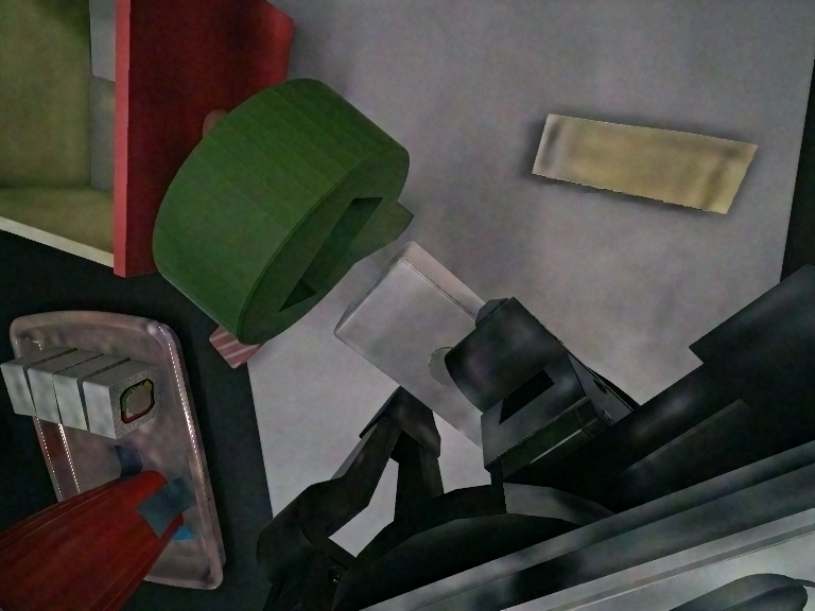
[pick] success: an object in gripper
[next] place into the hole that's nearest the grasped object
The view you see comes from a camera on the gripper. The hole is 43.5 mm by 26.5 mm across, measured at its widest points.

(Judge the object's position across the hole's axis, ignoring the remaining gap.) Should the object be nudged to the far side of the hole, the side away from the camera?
No
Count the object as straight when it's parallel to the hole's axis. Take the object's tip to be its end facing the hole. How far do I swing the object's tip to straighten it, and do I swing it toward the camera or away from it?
13°, away from the camera
